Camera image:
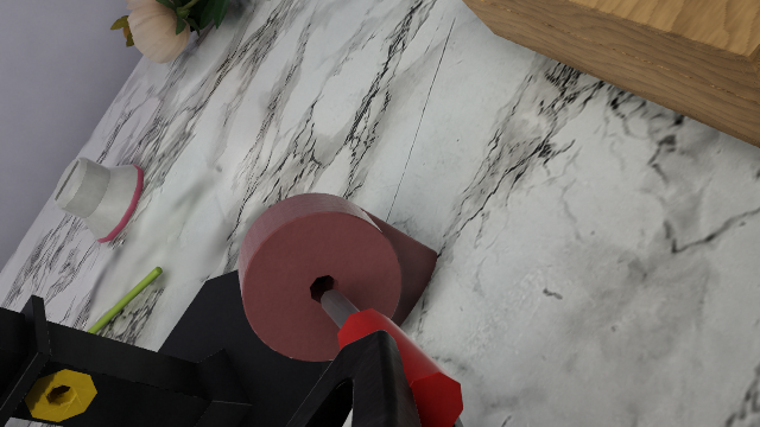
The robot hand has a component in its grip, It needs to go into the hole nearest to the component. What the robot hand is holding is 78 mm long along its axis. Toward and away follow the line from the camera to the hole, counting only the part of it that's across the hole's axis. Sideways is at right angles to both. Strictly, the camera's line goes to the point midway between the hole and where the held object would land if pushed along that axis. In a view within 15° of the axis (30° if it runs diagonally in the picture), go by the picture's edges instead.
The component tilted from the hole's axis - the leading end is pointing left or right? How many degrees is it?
Left, 7.1°

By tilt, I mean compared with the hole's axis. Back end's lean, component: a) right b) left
a

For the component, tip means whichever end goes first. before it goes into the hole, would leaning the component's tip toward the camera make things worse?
no

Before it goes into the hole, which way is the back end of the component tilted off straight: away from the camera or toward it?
The back end is tilted 2.3° toward the camera.

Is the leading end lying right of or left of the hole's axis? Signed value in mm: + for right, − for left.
-0.1
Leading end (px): (327, 295)
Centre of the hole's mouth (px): (325, 289)
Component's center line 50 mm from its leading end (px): (383, 356)
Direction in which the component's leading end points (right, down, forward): [-0.36, -0.19, 0.92]
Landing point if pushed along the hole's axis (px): (324, 288)
